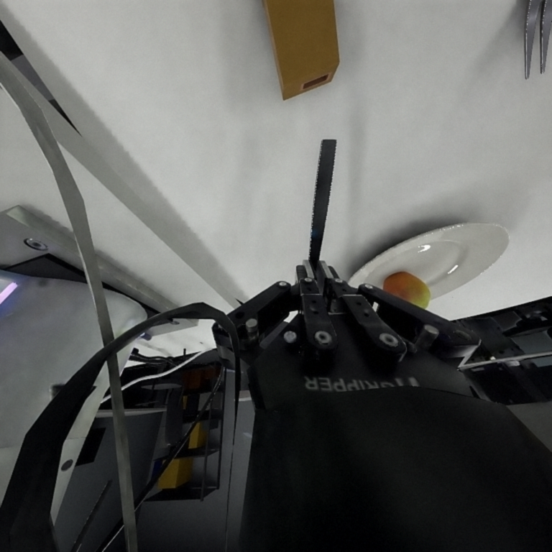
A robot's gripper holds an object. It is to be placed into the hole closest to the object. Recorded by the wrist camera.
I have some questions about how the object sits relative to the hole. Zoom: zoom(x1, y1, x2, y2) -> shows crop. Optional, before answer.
zoom(250, 40, 420, 210)
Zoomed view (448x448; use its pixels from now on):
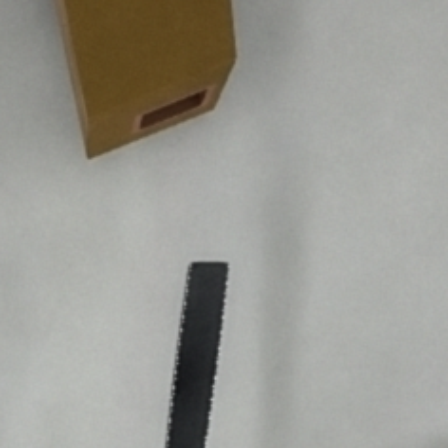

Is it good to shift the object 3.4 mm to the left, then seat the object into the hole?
No. Swing the object's back end 18° to the right, pivoting on its leading end. Then make that move, and guide it straight in.
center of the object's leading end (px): (208, 262)
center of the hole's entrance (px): (172, 110)
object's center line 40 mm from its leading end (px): (187, 430)
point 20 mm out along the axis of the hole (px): (187, 215)
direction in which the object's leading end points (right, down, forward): [0.01, -0.88, -0.48]
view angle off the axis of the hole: 70°
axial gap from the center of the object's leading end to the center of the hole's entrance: 31.2 mm
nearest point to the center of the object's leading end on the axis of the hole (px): (195, 268)
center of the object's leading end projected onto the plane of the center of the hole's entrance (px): (187, 102)
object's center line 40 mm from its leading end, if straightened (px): (230, 425)
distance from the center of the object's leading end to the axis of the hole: 3.4 mm
